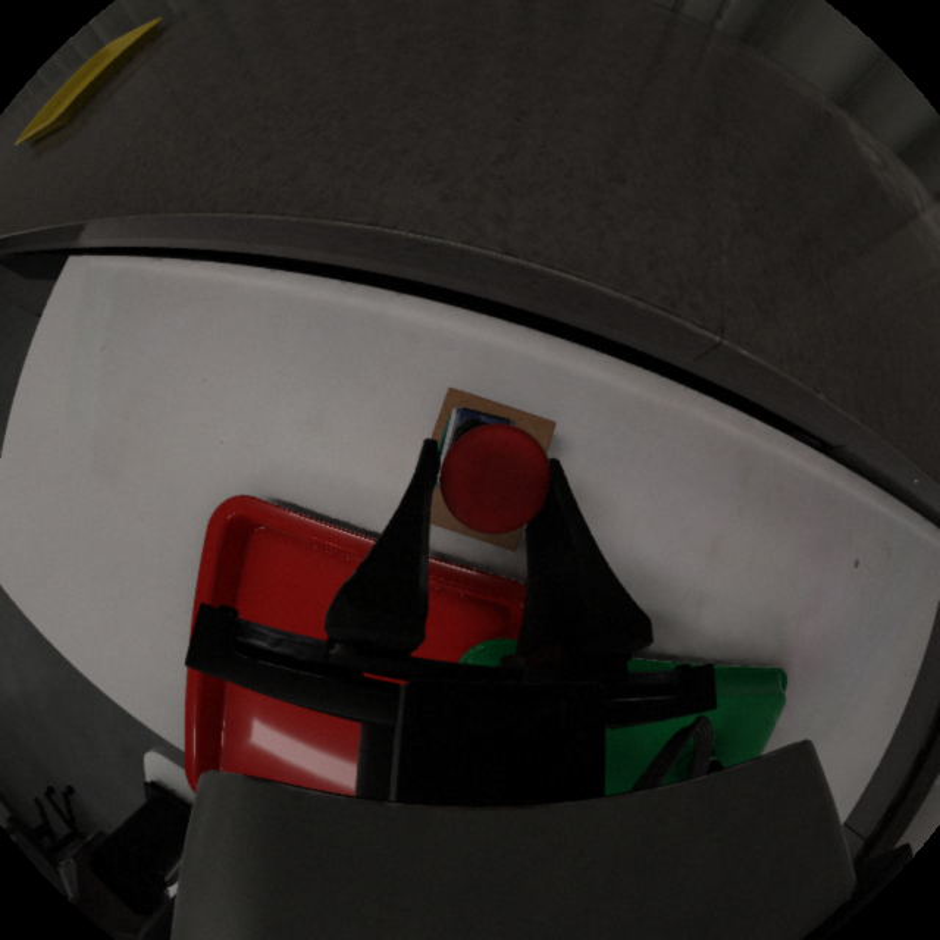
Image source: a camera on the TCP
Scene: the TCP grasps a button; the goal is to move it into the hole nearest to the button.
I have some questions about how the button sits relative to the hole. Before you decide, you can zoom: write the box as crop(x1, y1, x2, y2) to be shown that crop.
crop(380, 330, 590, 540)
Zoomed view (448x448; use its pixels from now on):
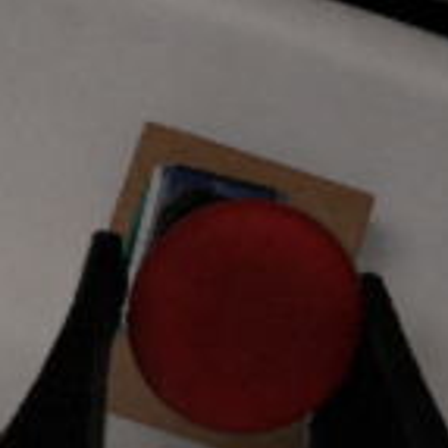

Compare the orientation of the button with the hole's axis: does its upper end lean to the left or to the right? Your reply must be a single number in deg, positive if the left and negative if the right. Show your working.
Lower end at (195, 249)
50 mm back along its center line: (229, 294)
If it were straight, that would be at (196, 211)
The difference has a component of 33.3 px to the right
At about 5.65 px/mm, that's 33.3 / 5.65 = 5.9 mm
Its upper end leans asin(5.9 / 50) = 7° that way, so its lower end points to the left
Answer: -7

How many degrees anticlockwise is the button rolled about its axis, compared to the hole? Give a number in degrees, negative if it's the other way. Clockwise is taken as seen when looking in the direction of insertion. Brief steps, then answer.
Across its lower end, its midline runs from (178, 317) to (212, 181)
Matched to the hole, that would run from (172, 315) to (219, 183)
So it's rolled about 5° anticlockwise
Answer: 5

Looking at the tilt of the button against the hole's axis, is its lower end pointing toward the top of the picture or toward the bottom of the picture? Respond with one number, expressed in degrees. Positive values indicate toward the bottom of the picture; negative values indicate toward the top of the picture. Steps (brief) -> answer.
Lower end at (195, 249)
50 mm back along its center line: (229, 294)
If it were straight, that would be at (196, 211)
The difference has a component of 81.1 px toward the bottom of the picture
At about 5.6 px/mm, that's 81.1 / 5.6 = 14.5 mm
Its upper end leans asin(14.5 / 50) = 17° that way, so its lower end points toward the top of the picture
Answer: -17

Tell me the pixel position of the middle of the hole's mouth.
(181, 266)

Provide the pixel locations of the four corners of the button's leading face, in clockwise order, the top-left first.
(154, 166), (270, 195), (234, 329), (120, 304)

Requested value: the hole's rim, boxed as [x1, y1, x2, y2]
[103, 179, 259, 356]

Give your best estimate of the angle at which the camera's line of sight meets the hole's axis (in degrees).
7

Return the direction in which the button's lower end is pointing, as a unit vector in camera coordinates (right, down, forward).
[-0.12, -0.21, 0.97]

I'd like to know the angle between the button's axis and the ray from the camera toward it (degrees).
12

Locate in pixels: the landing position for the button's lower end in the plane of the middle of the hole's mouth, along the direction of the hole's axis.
(194, 268)

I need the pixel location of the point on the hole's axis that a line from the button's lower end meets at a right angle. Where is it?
(180, 247)
